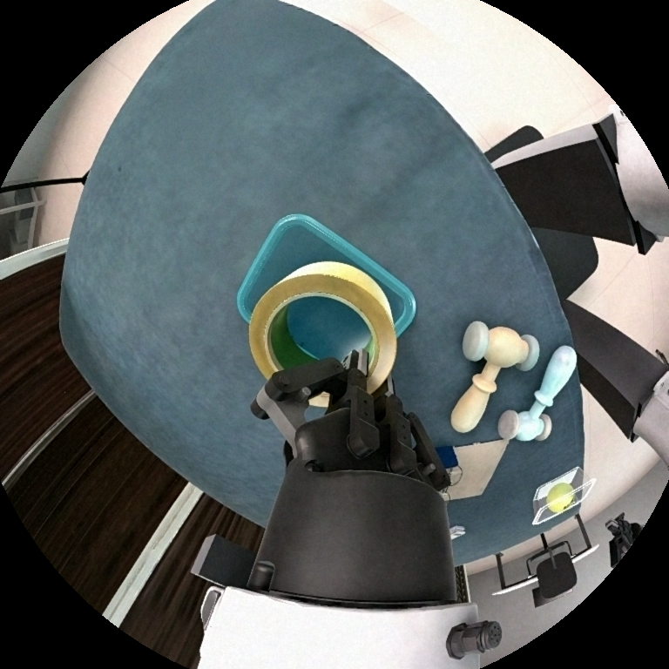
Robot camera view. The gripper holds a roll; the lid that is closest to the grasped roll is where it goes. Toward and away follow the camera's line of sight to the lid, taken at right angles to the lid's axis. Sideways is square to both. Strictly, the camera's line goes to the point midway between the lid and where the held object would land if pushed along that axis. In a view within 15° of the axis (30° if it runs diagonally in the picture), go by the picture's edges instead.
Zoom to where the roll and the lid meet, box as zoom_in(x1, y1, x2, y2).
zoom_in(160, 180, 480, 500)
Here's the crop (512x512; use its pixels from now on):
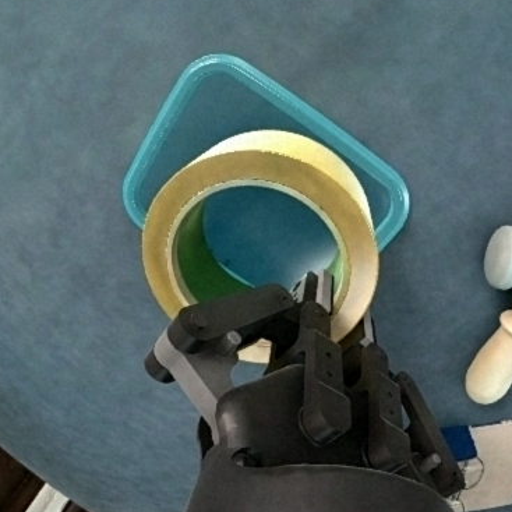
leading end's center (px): (270, 229)
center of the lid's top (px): (256, 202)
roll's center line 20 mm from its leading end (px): (264, 244)
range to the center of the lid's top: 21.9 cm
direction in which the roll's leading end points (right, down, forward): [0.13, -0.43, 0.90]
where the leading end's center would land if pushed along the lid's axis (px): (272, 225)
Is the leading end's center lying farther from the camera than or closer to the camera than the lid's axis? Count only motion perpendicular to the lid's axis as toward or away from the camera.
farther
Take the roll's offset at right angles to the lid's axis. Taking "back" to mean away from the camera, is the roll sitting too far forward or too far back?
too far back
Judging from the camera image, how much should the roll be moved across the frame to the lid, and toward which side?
13.3 mm toward the left
